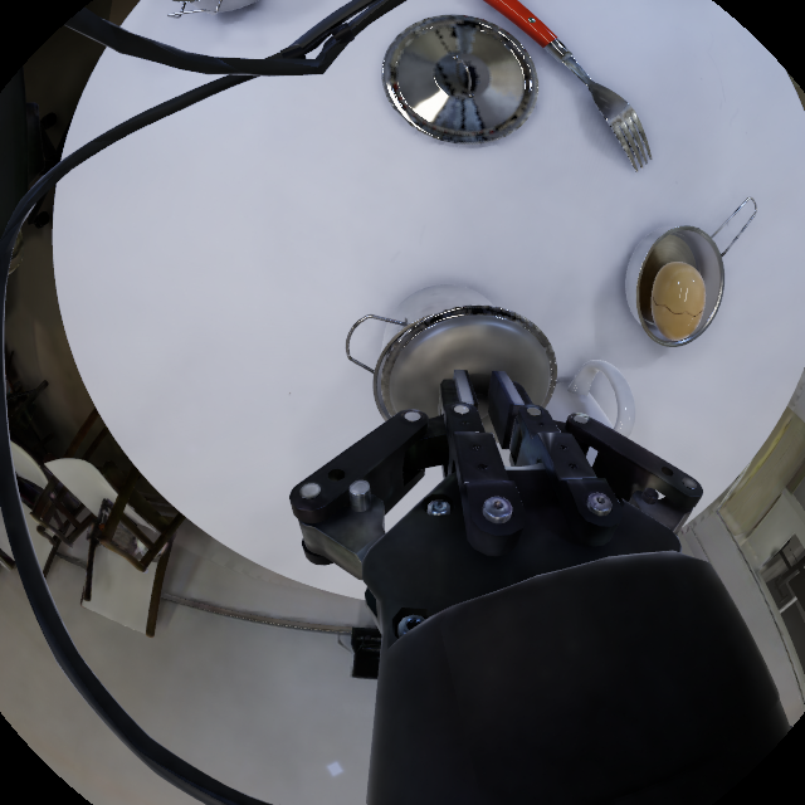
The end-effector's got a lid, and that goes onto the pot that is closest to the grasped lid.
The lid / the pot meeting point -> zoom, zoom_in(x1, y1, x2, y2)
zoom_in(320, 190, 610, 480)
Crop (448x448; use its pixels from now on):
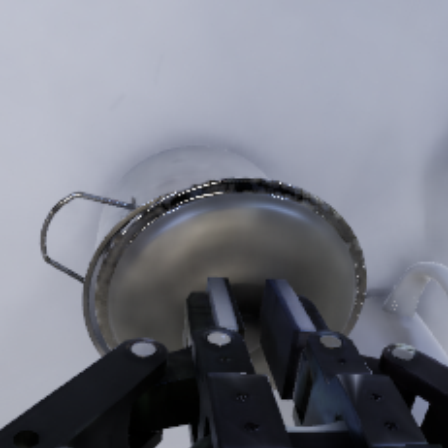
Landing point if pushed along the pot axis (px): [228, 286]
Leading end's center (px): [234, 304]
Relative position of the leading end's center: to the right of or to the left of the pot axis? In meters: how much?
Right, 0.0090 m
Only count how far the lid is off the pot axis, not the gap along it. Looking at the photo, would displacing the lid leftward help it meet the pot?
Yes
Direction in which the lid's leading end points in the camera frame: [0.03, -0.64, 0.76]
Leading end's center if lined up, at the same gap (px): [212, 326]
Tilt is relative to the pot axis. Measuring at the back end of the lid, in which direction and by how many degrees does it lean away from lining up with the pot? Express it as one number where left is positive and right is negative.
+2°
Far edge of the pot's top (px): [232, 399]
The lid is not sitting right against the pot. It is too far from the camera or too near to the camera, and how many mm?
Too near to the camera, by 6.7 mm.
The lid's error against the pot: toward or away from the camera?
Toward
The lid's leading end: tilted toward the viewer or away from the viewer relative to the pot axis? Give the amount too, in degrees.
Toward, 6°
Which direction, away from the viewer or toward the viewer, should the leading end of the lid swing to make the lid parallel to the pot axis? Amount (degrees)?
Away, 6°
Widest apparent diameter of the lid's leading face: 273 px
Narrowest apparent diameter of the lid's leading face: 218 px
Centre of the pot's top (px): [208, 306]
